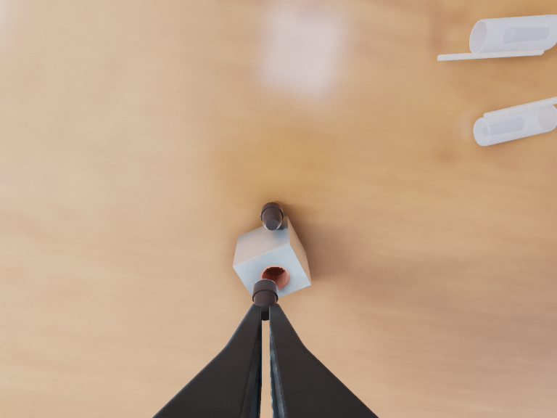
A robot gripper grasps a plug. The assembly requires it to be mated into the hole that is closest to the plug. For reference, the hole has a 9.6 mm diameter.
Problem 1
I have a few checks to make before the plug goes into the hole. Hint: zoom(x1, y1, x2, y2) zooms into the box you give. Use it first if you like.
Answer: zoom(220, 230, 320, 330)
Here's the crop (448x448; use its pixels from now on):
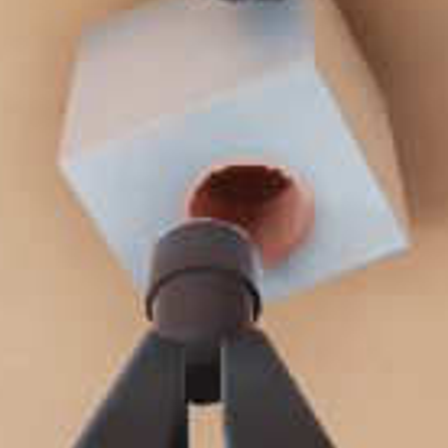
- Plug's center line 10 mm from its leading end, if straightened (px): [201, 335]
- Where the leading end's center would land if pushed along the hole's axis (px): [204, 221]
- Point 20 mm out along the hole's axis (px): [251, 381]
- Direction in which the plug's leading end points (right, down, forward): [-0.03, -0.55, 0.84]
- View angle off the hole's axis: 35.8°
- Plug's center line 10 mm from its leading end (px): [203, 351]
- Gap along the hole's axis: 4 mm
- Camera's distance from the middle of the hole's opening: 12.3 cm
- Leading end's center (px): [203, 252]
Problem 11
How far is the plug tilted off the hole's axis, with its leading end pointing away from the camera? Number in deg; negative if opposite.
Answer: -9.6
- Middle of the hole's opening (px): [247, 213]
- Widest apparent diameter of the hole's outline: 117 px
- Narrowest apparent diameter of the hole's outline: 96 px
